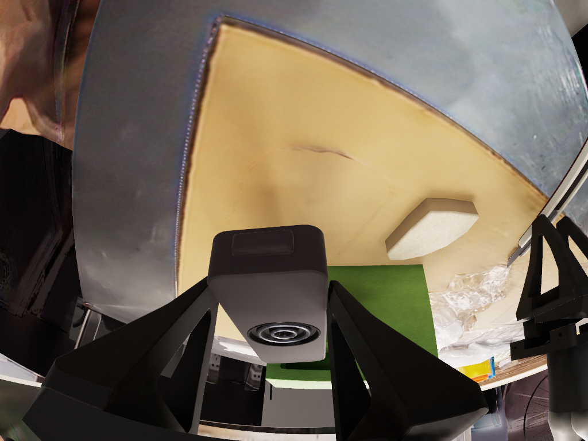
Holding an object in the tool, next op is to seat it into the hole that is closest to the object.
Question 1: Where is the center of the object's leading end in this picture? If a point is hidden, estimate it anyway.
[293, 350]
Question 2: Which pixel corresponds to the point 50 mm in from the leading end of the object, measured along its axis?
[286, 327]
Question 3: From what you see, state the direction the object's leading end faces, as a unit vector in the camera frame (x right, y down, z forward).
[0.09, 0.66, 0.74]
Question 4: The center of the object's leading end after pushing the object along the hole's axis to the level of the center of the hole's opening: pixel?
[294, 351]
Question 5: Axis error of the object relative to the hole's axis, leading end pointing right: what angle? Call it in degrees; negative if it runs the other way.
+1
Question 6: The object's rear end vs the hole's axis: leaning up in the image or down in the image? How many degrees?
Up, 1 deg
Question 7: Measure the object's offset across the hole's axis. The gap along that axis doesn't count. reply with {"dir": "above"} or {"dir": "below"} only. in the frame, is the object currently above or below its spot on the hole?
{"dir": "above"}
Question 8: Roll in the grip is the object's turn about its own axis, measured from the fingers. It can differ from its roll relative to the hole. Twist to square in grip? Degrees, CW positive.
+3°
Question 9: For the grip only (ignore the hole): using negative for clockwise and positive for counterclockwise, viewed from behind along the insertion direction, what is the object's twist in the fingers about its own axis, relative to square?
3°
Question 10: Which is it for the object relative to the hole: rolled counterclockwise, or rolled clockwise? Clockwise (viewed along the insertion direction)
Counterclockwise
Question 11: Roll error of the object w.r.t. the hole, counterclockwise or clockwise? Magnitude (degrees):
Counterclockwise, 6 deg
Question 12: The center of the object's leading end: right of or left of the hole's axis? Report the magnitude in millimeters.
Left, 13.4 mm
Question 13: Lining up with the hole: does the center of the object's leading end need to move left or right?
Right
